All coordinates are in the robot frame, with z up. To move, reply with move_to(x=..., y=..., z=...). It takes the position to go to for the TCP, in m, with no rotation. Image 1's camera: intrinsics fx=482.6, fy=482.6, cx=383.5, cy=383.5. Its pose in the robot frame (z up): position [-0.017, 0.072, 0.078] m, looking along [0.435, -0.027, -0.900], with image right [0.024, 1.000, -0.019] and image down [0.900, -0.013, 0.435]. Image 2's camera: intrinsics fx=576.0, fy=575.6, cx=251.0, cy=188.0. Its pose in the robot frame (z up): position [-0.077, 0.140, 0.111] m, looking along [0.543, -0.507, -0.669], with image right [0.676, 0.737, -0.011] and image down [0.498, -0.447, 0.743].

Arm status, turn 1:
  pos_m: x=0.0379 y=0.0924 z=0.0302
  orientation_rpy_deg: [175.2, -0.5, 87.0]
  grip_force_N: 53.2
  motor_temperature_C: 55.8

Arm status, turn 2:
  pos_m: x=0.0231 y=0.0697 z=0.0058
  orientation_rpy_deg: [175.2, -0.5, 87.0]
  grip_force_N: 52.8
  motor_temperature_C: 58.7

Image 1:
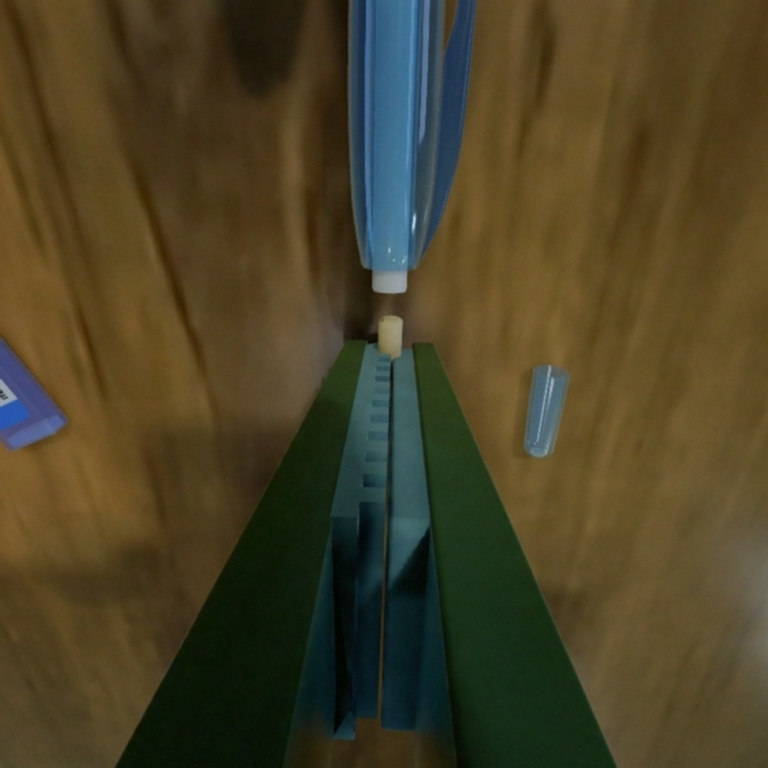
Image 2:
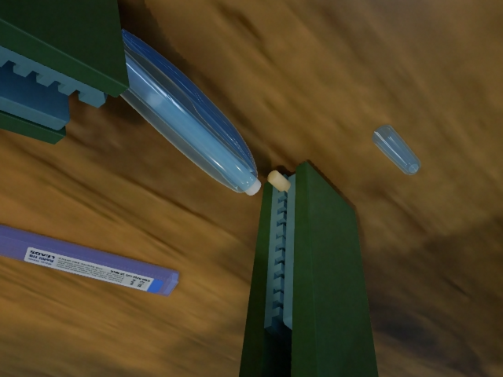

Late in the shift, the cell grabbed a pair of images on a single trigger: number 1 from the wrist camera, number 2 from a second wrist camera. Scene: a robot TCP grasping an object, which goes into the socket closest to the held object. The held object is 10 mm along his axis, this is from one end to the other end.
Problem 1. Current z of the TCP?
0.0058
